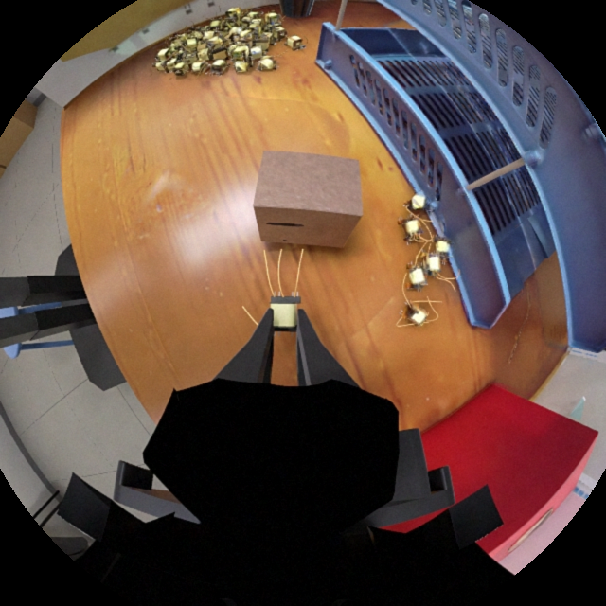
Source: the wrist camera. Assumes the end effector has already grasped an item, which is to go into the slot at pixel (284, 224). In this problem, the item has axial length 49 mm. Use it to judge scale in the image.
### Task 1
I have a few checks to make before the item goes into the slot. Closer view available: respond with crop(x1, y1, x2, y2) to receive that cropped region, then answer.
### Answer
crop(190, 180, 420, 410)
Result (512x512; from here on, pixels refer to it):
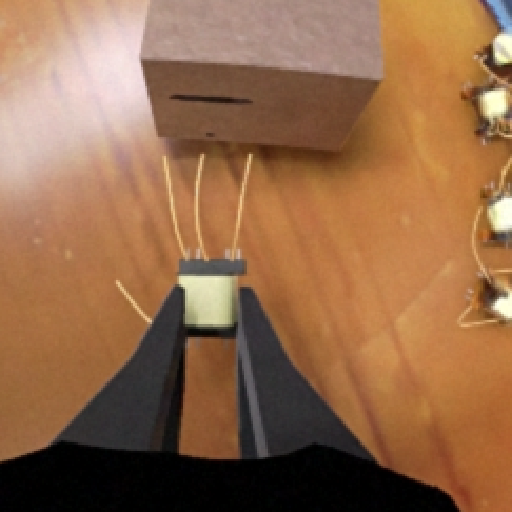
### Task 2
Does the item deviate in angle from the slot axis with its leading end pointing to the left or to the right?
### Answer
left
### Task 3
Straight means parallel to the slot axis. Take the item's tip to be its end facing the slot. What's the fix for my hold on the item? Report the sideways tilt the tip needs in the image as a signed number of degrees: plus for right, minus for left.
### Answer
3°
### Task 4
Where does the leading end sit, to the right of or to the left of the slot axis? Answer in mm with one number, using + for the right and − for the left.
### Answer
0
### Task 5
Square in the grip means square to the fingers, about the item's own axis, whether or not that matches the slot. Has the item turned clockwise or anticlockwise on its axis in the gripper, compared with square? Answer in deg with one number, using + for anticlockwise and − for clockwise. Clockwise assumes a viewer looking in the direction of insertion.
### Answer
+11
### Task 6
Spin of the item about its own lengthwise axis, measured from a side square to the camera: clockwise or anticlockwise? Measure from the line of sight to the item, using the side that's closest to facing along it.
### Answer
anticlockwise
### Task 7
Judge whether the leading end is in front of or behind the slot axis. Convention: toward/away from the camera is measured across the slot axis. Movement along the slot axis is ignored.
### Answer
in front
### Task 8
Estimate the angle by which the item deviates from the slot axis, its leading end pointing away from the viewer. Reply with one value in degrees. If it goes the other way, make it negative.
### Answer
-9
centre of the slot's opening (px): (210, 99)
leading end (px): (206, 154)
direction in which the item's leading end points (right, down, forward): [0.01, -1.00, 0.00]
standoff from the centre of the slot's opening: 21 mm
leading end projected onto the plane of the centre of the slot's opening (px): (213, 82)
